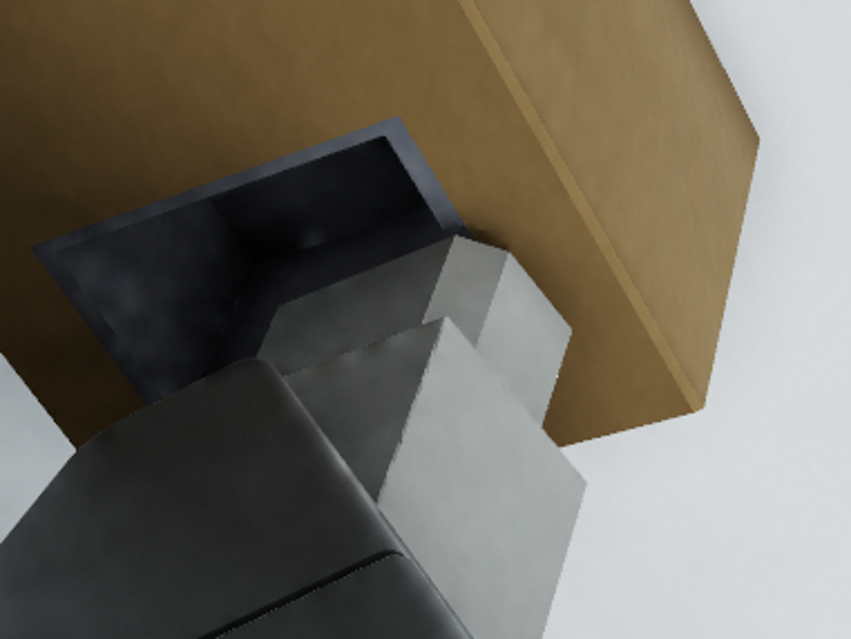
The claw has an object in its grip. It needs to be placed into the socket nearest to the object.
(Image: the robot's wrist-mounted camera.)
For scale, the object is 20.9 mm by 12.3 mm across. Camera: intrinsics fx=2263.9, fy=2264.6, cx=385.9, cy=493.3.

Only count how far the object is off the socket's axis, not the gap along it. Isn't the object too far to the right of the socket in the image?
Yes

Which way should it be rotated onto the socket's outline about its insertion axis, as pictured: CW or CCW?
CW

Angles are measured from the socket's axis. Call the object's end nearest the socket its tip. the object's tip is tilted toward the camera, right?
yes

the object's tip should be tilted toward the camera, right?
no

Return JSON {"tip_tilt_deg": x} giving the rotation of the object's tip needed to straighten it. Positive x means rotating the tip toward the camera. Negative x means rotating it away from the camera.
{"tip_tilt_deg": -5}

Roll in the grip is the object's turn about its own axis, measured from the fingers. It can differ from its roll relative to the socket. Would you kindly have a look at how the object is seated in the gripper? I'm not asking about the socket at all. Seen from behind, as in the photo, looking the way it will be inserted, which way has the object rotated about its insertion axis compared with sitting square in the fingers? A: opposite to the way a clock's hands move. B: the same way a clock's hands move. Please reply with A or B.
A

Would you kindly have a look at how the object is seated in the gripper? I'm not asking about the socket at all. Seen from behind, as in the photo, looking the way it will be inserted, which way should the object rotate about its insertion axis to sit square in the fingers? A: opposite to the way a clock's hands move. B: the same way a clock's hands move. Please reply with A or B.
B

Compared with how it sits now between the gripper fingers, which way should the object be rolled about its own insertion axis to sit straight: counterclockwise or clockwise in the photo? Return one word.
clockwise
